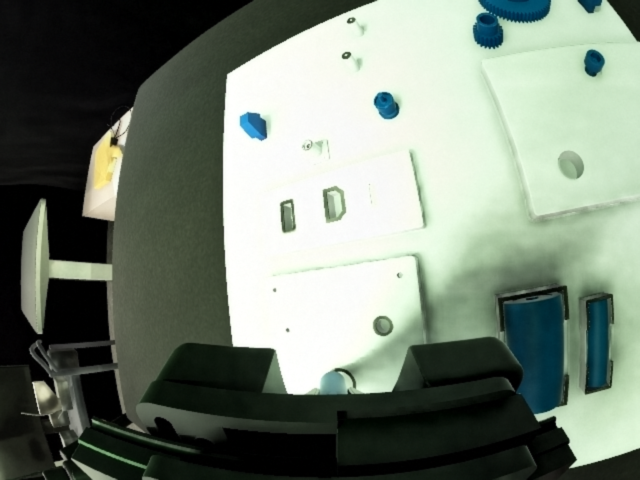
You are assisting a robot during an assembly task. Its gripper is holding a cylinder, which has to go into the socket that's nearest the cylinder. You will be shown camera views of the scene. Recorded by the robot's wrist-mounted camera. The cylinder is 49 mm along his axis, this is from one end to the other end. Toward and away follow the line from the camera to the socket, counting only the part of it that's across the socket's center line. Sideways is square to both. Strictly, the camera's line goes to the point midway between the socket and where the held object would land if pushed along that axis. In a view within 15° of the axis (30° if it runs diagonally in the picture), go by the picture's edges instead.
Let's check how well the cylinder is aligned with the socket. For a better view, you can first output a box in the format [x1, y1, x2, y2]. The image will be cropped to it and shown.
[270, 340, 370, 440]
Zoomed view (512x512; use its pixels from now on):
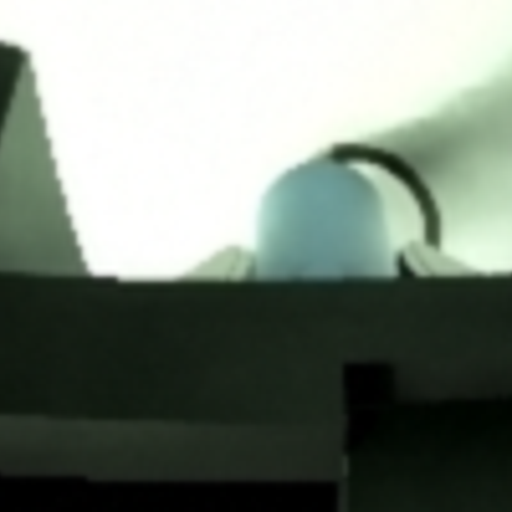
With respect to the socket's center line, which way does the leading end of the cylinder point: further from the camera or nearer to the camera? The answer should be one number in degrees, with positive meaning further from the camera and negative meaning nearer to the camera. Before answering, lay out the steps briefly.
Leading end at [321, 220]
20 mm back along its center line: [323, 269]
If it were straight, that would be at [241, 274]
The difference has a component of 57.0 px nearer to the camera
At about 7.25 px/mm, that's 57.0 / 7.25 = 7.9 mm
Its rear end leans asin(7.9 / 20) = 23° that way, so its leading end points further from the camera
Answer: +23
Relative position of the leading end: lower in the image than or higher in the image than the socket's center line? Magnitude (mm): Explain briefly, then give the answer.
Leading end at [321, 220], socket at [362, 223]
Gap along the axis ≈ 7.6 mm
Pushed straight in, it lands at [347, 201]
Its miss has a component of 26.6 px toward the top of the picture
Scale that way ≈ 7.65 px/mm
Offset = 26.6 / 7.65 = 3.5 mm
Answer: higher, 3.5 mm
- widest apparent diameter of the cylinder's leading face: 131 px
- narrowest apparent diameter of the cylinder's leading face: 120 px
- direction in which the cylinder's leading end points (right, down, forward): [0.03, 0.20, 0.98]
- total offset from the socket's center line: 3.5 mm
